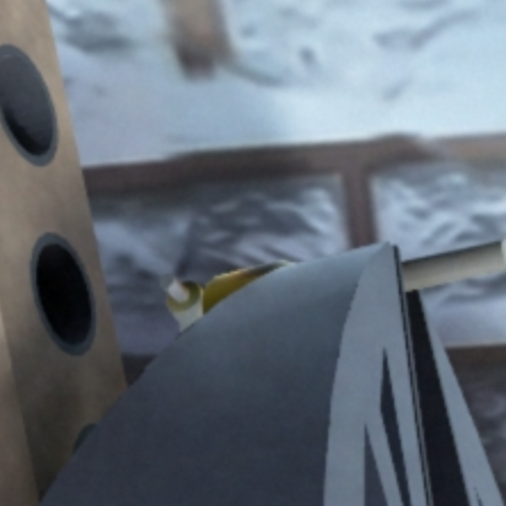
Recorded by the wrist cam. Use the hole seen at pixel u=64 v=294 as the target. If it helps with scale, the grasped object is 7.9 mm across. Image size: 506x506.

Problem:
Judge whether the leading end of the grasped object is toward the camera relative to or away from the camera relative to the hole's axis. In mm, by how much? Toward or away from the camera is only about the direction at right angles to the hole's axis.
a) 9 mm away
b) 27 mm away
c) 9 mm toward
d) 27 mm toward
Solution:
a

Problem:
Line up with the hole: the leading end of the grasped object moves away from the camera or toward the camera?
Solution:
toward

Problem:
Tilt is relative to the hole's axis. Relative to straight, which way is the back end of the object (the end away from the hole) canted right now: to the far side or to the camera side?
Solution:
Camera side

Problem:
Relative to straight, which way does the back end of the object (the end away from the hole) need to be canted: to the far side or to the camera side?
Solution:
Far side
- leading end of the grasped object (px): (223,319)
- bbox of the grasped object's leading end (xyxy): [200, 277, 244, 361]
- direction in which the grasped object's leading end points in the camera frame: [-0.87, 0.20, 0.45]
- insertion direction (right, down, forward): [-0.91, 0.21, 0.34]
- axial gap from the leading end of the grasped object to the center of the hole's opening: 11 mm
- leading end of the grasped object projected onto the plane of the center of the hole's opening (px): (122,344)
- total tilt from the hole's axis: 7°
